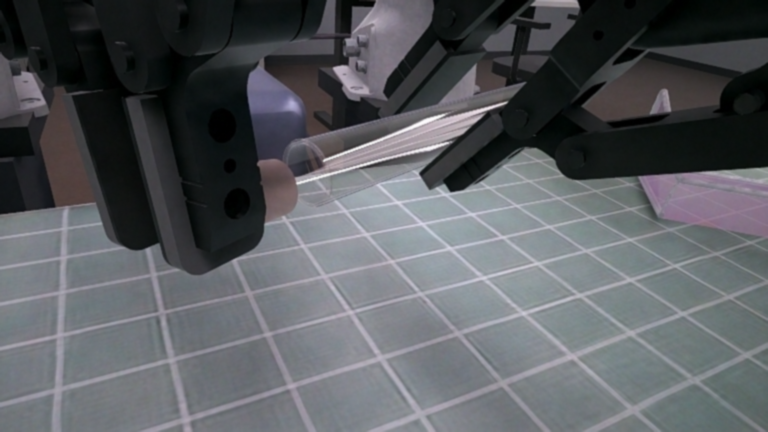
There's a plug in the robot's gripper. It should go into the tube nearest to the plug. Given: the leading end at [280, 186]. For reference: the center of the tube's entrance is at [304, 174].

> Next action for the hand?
Tilt the plug's tail end 3° toward the bottom of the picture, pivoting on its leading end. Move the plug 1.0 mm toward the top of the picture and 5.4 mm to the near side. Then slide it straight in.
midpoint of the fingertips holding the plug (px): [181, 217]
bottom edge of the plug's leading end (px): [289, 213]
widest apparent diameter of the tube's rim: 62 px
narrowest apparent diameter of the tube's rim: 38 px
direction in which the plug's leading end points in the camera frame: [0.66, -0.25, 0.71]
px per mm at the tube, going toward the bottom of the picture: 3.7

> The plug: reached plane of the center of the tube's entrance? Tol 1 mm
no
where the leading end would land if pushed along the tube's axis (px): [294, 181]
